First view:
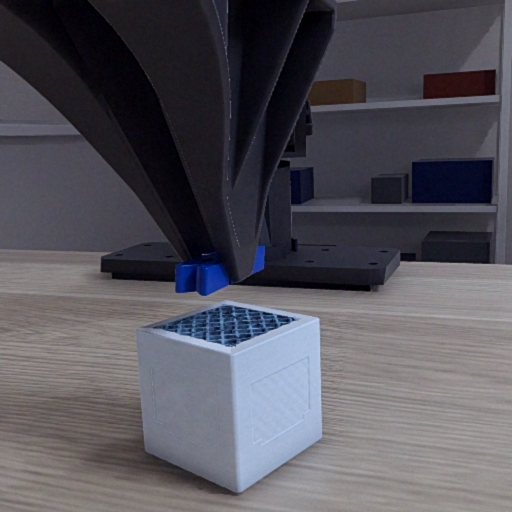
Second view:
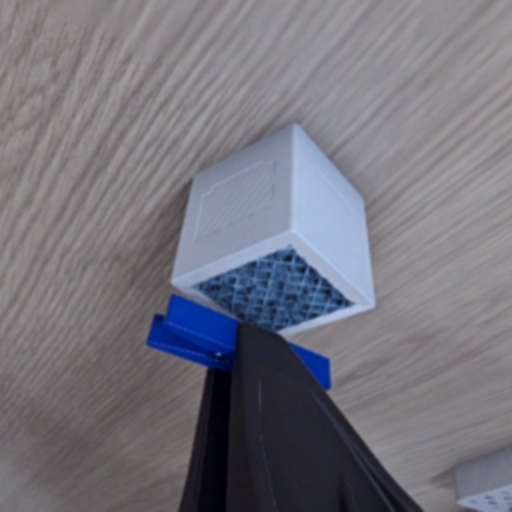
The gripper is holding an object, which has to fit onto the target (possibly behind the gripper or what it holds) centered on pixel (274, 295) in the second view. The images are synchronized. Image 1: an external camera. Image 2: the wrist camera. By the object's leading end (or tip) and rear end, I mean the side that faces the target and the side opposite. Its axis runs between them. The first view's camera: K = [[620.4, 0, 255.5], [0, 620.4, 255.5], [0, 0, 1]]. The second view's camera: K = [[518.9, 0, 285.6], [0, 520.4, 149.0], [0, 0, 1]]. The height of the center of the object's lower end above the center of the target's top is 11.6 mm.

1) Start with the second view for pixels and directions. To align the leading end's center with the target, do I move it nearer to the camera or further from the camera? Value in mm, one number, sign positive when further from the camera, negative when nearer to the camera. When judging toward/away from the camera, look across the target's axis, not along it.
0.0
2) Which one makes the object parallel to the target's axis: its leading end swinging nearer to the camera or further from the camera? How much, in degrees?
nearer, 5°
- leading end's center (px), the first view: x=223, y=280
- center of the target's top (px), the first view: x=228, y=323
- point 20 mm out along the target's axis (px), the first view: x=224, y=256
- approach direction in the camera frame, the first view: [0.04, 0.98, 0.18]
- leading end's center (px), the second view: x=246, y=335
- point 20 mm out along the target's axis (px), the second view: x=270, y=371
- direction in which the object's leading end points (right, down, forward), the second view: [0.02, -0.61, 0.79]
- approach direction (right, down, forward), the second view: [0.03, -0.67, 0.74]
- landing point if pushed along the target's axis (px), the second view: x=250, y=293
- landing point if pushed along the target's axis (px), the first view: x=225, y=317
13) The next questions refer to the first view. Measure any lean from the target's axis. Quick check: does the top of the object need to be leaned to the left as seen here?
Yes.
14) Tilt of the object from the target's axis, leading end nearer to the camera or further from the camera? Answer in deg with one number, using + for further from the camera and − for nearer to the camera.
-1
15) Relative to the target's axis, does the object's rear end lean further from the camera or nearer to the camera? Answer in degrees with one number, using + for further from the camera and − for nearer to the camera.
1
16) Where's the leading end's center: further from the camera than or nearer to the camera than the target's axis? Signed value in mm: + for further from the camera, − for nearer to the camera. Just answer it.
6.3
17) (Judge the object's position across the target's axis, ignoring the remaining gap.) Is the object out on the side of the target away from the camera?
Yes
